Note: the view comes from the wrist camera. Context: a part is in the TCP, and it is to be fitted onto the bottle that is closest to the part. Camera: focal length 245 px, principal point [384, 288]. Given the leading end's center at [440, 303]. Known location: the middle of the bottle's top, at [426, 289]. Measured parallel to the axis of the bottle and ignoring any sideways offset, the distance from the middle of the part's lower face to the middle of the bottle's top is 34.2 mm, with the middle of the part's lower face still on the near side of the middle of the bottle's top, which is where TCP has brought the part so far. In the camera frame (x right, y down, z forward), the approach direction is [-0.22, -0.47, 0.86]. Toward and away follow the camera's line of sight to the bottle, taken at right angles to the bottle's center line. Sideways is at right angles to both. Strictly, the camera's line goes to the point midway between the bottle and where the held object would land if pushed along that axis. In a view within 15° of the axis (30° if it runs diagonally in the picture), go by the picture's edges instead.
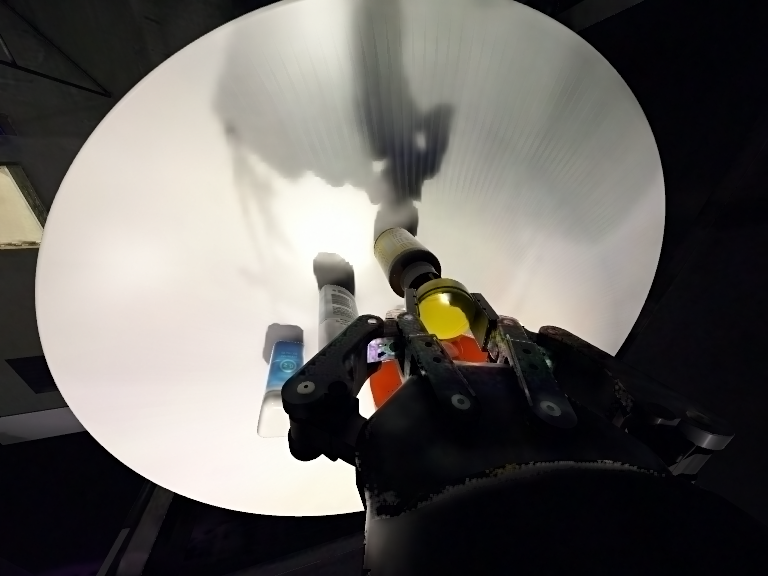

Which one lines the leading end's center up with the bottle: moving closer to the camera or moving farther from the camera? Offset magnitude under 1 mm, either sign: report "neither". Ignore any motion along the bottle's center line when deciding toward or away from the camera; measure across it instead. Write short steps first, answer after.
Leading end at [440, 303], bottle at [426, 289]
Gap along the axis ≈ 34.2 mm
Pushed straight on, it lands at [423, 281]
Its miss has a component of 8.2 px closer to the camera
Scale that way ≈ 1.01 px/mm
Offset = 8.2 / 1.01 = 8.1 mm
Answer: farther

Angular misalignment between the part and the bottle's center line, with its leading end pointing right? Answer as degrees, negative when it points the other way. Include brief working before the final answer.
Leading end at [440, 303]
10 mm back along its center line: [443, 312]
If it were straight, that would be at [447, 311]
The difference has a component of 3.6 px left
At about 1.56 px/mm, that's 3.6 / 1.56 = 2.3 mm
Its rear end leans asin(2.3 / 10) = 13° that way, so its leading end points right
Answer: 13
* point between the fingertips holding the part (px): [440, 303]
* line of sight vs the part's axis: 36 degrees
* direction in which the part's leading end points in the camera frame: [0.04, -0.51, 0.86]
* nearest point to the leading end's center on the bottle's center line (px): [444, 312]
